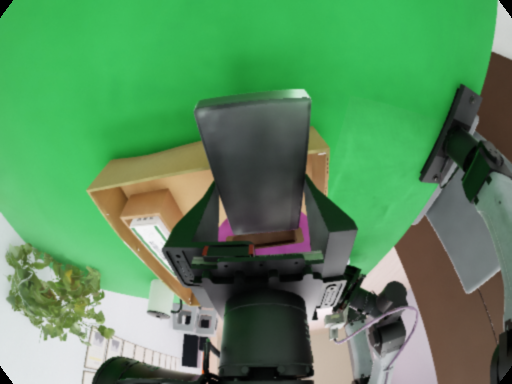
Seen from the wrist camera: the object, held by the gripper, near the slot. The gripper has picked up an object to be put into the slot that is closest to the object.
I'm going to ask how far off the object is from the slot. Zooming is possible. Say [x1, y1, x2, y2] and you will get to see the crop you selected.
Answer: [130, 70, 390, 330]
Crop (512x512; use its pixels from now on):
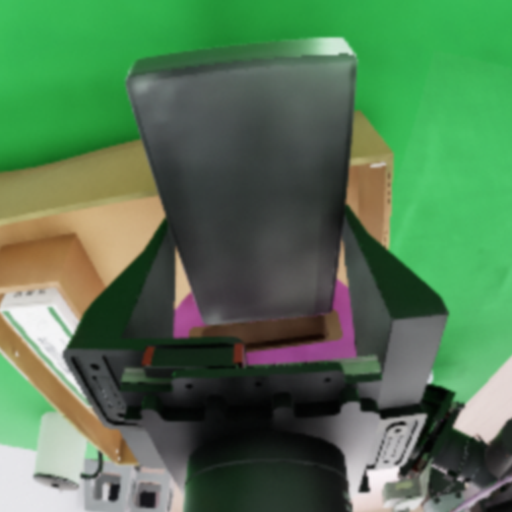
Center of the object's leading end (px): (266, 309)
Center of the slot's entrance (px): (263, 334)
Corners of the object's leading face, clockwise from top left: (204, 302), (327, 291), (331, 315), (204, 326)
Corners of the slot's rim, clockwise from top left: (201, 328), (324, 312), (329, 338), (201, 354)
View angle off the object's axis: 32°
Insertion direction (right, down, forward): [0.14, 0.73, 0.67]
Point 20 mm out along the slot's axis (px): (259, 315)
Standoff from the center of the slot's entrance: 18.5 mm
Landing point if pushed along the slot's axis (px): (269, 326)
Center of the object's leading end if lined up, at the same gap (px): (260, 317)

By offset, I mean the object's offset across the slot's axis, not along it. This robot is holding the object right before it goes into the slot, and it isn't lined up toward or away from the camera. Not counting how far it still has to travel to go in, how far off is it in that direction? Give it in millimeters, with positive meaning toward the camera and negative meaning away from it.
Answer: -5.1 mm

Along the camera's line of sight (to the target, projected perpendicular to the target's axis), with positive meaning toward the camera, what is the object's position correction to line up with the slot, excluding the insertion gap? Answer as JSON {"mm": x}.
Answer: {"mm": 5.1}

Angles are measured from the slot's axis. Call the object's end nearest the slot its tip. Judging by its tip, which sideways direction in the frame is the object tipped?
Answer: Left

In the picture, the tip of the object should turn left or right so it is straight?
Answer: right

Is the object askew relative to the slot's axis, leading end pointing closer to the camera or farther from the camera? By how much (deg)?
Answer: Farther, 7°

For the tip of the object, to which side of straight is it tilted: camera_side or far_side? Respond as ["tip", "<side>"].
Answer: ["tip", "far_side"]
